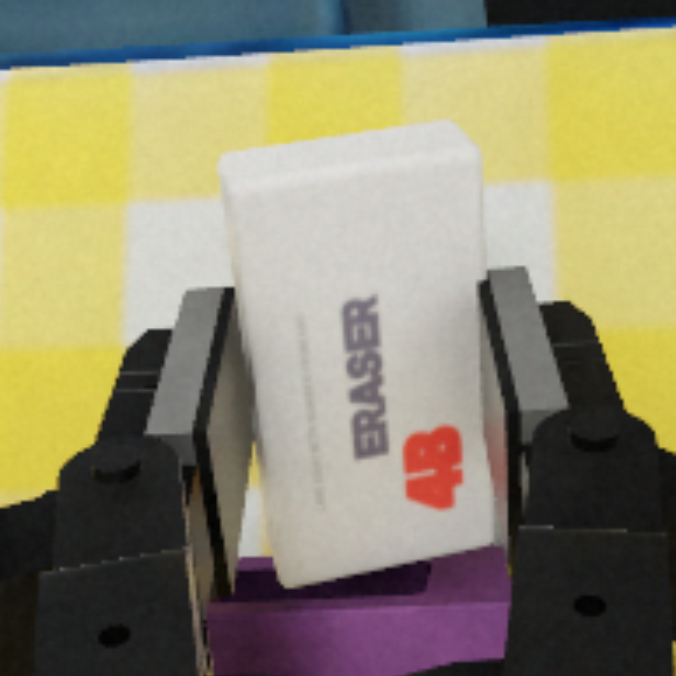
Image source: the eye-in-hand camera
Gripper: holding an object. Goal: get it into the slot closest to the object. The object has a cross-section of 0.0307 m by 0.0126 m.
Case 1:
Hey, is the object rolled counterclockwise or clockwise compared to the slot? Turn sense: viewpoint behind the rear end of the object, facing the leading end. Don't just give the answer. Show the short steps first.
Across its leading end, its midline runs from [274, 567] to [484, 522]
Matched to the slot, that would run from [273, 544] to [489, 544]
So it's rolled about 19° counterclockwise
So: Counterclockwise
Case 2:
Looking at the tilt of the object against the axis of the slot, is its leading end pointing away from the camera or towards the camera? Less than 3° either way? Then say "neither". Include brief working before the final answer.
If it were straight, the object would be seen about 73° from end-on
It's seen about 53° from end-on
Its rear end leans 73 - 53 = 20° towards the camera, so its leading end points away from the camera
So: Away
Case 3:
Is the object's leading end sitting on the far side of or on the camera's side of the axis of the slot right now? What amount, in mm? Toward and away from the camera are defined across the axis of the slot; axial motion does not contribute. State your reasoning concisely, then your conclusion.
Leading end at [380, 544], slot at [317, 582]
Gap along the axis ≈ 5.5 mm
Pushed straight in, it lands at [384, 581]
Its miss has a component of 6.4 px towards the camera
Scale that way ≈ 2.29 px/mm
Offset = 6.4 / 2.29 = 2.8 mm
So: 2.8 mm to the camera's side
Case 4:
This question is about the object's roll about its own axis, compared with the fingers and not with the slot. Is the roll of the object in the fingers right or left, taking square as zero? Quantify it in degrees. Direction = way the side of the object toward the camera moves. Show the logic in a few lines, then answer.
Across its leading end, its midline runs from [274, 567] to [484, 522]
Square in the fingers, that would run from [272, 551] to [489, 537]
So it's rolled about 13° right
So: 13° right
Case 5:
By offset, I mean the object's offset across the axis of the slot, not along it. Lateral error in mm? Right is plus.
9.5 mm
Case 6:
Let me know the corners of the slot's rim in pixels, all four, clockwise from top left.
[219, 571], [432, 561], [424, 594], [195, 604]
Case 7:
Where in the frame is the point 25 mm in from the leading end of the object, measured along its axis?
[368, 392]
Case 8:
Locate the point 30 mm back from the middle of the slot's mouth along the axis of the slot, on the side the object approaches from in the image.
[297, 376]
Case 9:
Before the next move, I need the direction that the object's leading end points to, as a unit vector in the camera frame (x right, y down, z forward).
[0.07, 0.89, 0.44]
